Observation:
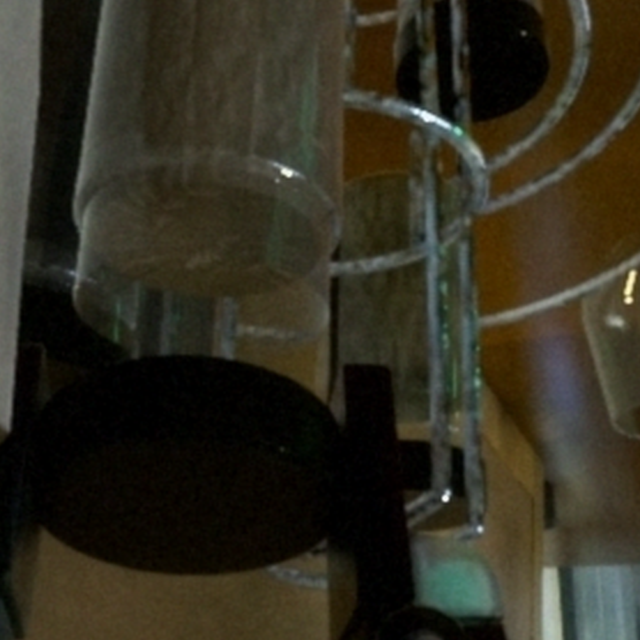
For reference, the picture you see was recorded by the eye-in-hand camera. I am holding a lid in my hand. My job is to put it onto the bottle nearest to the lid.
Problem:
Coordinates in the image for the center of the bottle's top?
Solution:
(206, 246)
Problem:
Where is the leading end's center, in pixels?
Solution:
(189, 441)
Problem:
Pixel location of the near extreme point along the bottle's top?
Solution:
(211, 182)
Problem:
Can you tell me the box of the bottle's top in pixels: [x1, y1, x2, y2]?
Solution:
[90, 182, 321, 298]
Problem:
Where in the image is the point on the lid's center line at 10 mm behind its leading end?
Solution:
(186, 500)
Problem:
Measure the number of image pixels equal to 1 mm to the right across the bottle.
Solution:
6.3
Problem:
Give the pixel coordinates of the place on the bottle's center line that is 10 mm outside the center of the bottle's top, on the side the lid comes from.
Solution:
(202, 302)
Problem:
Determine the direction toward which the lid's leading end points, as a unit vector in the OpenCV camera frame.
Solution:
[0.02, -0.82, 0.57]
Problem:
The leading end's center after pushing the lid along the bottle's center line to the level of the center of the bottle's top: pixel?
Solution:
(203, 256)
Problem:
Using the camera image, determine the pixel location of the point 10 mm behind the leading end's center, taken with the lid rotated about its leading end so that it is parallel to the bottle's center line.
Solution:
(184, 506)
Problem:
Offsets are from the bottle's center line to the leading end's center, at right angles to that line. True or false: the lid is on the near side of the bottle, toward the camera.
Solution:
False
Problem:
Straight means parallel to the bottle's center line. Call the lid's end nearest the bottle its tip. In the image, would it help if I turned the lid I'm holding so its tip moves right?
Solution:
Yes
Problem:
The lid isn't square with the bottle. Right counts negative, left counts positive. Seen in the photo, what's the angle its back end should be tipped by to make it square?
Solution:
2°
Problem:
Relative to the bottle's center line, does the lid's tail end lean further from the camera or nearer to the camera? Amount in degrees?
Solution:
13 degrees nearer
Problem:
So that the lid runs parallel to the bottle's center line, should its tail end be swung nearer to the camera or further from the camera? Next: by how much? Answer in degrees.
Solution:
13 degrees further
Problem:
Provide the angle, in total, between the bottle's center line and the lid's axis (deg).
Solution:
13
